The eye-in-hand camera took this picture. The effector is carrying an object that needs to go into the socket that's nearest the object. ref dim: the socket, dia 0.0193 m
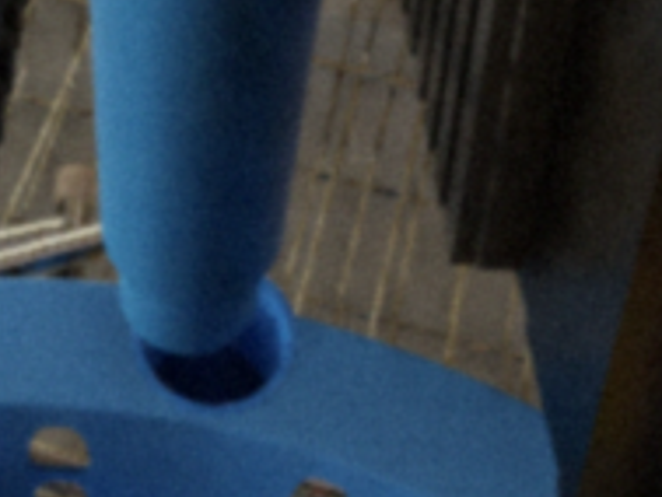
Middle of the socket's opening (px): (214, 334)
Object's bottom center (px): (188, 293)
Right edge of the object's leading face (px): (257, 299)
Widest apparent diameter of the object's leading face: 138 px
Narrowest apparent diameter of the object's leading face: 125 px
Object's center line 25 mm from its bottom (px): (194, 194)
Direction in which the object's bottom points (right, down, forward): [-0.05, 0.60, 0.80]
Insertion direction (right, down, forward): [-0.06, 0.58, 0.81]
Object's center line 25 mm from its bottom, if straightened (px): (196, 197)
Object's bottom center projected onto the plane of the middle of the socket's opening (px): (184, 344)

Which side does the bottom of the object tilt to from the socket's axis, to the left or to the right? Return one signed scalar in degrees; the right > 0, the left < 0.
1
